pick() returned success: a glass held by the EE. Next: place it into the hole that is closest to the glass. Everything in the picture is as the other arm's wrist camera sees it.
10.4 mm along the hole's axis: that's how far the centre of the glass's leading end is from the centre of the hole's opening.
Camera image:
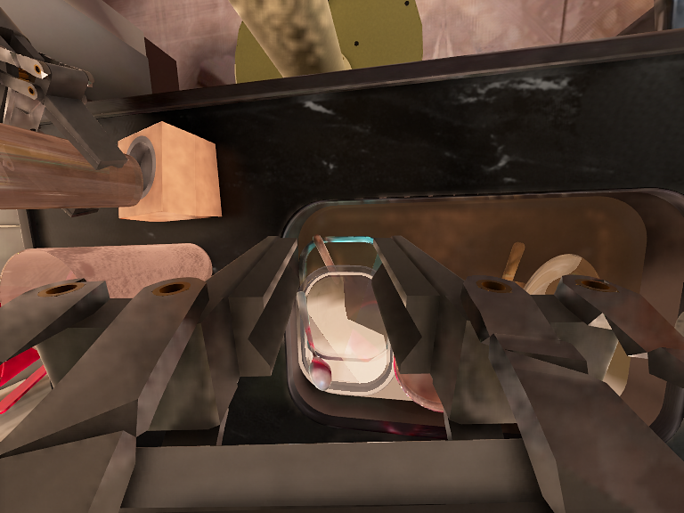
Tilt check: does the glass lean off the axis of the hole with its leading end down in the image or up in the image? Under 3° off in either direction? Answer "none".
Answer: Up
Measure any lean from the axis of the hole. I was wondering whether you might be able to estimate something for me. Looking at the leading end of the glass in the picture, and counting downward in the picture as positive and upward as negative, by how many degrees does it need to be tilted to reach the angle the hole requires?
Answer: +6°
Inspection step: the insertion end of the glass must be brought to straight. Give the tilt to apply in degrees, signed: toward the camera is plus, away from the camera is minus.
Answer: 4°
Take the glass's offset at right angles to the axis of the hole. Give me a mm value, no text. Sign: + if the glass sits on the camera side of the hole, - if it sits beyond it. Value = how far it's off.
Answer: 10.4
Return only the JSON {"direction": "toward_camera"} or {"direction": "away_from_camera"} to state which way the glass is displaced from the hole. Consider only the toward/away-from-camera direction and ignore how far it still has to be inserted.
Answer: {"direction": "toward_camera"}
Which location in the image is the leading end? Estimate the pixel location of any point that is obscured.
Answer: (130, 181)
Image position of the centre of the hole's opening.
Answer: (138, 168)
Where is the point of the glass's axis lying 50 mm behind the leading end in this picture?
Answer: (61, 173)
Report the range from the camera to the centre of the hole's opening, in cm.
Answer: 36.3 cm
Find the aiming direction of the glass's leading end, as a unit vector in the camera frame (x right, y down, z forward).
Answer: [0.43, -0.13, 0.89]
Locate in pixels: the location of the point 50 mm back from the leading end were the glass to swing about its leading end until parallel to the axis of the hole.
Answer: (59, 166)
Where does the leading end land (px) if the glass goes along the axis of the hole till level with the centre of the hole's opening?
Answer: (141, 183)
